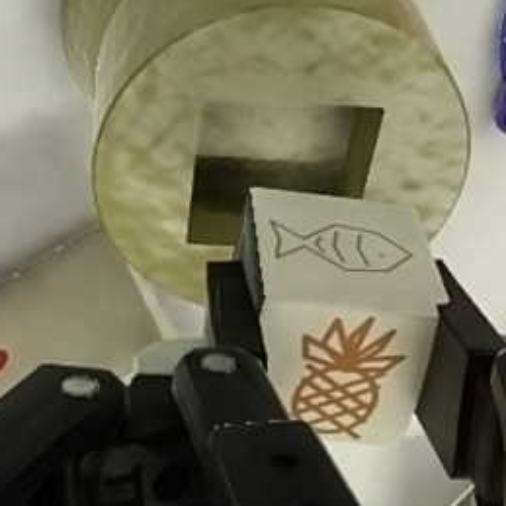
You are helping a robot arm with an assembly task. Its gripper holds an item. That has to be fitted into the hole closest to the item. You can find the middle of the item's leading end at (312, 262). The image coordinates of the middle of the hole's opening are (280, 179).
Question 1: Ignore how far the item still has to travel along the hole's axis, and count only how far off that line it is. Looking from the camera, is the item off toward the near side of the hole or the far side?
Far side
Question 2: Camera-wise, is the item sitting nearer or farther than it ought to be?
farther
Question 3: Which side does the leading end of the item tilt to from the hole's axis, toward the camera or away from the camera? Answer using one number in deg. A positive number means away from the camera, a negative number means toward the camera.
3
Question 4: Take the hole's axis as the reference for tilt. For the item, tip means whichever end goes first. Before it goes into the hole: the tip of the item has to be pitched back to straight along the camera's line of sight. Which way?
Toward the lens
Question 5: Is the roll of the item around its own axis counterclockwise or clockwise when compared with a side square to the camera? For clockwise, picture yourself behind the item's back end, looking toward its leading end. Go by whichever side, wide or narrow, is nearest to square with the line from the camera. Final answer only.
clockwise
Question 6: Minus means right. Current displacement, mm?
-2.8 mm
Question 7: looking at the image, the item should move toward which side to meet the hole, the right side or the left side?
the left side
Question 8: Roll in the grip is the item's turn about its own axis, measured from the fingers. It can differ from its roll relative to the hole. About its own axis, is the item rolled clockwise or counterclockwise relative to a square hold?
clockwise
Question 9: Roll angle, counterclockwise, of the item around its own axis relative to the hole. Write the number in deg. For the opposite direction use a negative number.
-4
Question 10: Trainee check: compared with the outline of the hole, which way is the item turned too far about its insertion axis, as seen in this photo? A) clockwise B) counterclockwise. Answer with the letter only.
A
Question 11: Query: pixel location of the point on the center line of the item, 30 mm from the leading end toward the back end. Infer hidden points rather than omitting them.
(336, 375)
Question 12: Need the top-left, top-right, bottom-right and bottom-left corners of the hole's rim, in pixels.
(201, 99), (385, 107), (349, 250), (185, 244)
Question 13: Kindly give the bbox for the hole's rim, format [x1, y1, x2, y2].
[185, 99, 385, 250]
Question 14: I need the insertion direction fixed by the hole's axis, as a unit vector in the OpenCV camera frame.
[-0.03, -0.66, 0.75]
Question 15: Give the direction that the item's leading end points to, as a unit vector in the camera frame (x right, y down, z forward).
[-0.01, -0.62, 0.78]
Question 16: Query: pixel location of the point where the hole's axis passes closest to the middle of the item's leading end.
(294, 251)
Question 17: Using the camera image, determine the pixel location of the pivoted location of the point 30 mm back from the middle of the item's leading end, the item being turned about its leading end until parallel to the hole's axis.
(339, 381)
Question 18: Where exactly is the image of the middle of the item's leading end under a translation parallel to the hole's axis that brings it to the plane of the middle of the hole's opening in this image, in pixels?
(296, 189)
